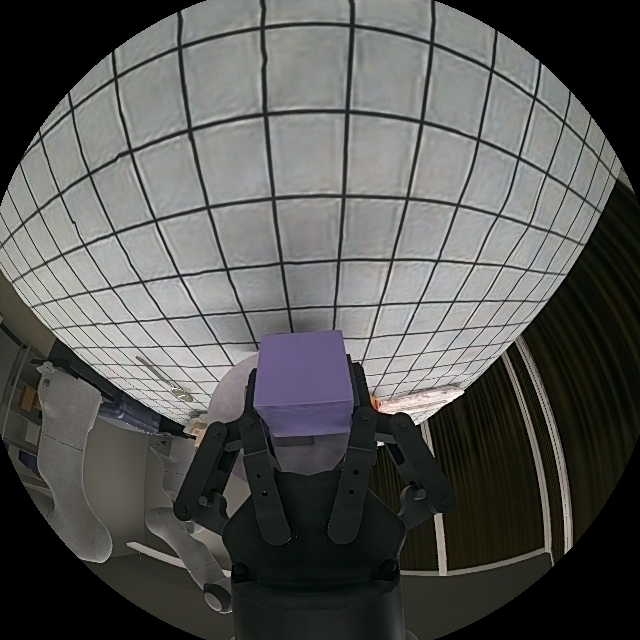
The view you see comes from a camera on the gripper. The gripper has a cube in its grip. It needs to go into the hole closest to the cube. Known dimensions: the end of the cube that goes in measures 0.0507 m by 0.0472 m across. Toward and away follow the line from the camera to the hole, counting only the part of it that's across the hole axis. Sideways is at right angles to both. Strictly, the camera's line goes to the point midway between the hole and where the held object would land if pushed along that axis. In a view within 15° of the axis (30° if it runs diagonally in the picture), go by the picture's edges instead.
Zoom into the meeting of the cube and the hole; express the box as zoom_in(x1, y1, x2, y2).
zoom_in(210, 320, 430, 540)
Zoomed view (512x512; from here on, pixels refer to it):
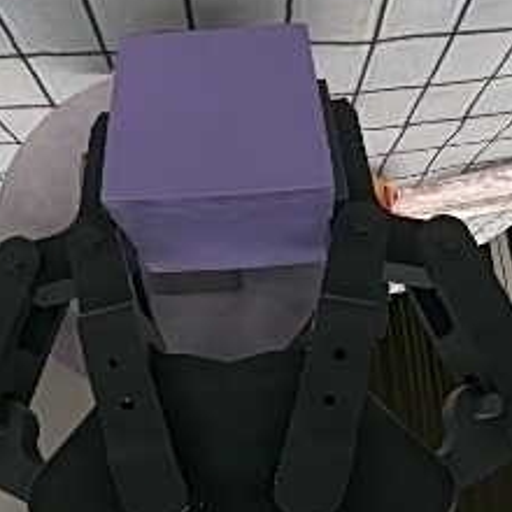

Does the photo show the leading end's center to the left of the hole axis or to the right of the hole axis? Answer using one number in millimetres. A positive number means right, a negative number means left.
25.6

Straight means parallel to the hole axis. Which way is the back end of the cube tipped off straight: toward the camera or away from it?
The back end is tipped away from the camera.

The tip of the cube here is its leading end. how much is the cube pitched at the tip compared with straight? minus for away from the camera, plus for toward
+9°
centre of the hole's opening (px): (155, 220)
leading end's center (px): (234, 197)
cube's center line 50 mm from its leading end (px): (217, 100)
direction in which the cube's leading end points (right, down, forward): [0.05, 0.73, 0.69]
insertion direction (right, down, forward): [0.01, 0.61, 0.79]
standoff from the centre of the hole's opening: 13.2 mm
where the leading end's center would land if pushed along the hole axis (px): (236, 209)
